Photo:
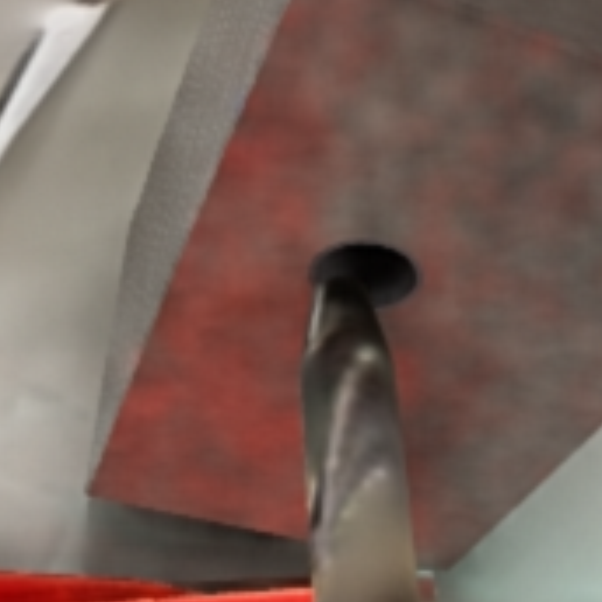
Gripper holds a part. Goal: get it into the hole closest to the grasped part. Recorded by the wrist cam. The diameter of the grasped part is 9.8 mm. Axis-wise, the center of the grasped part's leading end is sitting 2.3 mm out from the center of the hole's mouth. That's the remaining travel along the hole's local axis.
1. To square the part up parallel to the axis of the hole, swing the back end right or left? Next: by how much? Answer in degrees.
left, 6°

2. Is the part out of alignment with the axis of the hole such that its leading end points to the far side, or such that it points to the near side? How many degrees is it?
near side, 1°

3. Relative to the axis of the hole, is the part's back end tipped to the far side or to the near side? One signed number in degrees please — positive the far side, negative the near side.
1
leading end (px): (340, 294)
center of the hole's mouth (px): (365, 276)
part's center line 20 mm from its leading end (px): (353, 451)
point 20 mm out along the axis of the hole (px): (360, 429)
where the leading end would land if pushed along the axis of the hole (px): (340, 278)
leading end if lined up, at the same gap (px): (365, 292)
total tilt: 6°
